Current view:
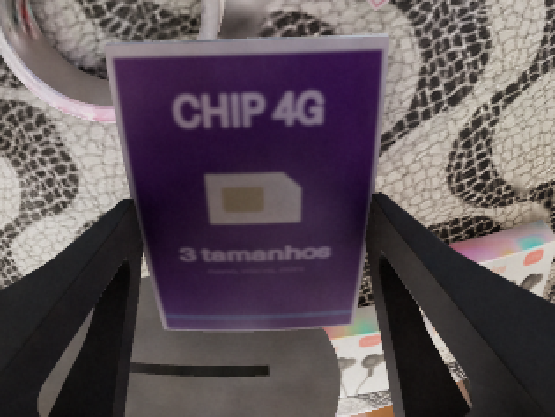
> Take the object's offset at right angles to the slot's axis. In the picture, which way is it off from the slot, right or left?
right
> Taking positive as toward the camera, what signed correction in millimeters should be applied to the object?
-6.2 mm
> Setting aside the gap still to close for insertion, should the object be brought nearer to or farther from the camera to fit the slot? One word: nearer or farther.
farther
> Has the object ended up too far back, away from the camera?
No
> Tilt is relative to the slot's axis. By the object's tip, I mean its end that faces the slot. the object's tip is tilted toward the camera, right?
no
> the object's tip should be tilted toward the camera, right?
yes
